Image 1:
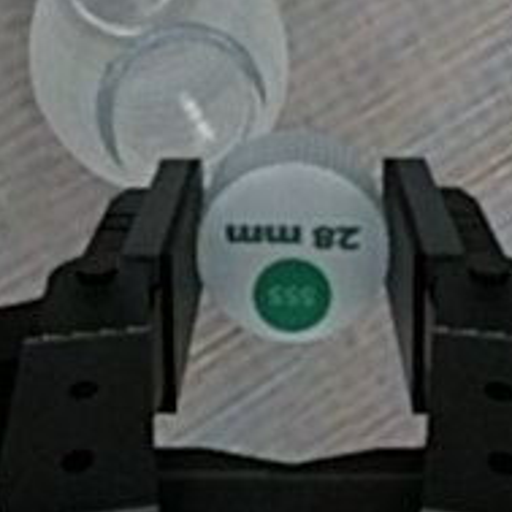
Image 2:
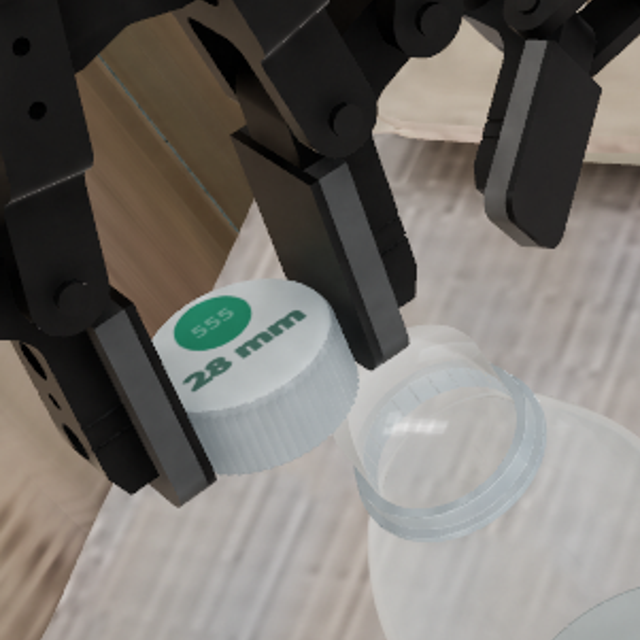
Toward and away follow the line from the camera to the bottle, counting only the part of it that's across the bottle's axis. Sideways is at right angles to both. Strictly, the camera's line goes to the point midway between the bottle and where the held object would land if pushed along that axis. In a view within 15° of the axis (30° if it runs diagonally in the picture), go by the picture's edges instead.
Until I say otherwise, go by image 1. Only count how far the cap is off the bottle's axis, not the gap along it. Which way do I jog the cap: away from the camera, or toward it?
toward
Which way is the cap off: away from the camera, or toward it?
away
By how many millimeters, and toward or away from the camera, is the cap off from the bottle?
20.2 mm away from the camera.
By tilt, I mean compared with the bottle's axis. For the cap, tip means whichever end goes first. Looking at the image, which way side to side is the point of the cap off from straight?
Right
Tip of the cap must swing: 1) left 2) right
1
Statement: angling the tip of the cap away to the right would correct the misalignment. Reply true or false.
false
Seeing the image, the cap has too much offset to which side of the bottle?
The right
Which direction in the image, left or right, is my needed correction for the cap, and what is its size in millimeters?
Left, 7.5 mm
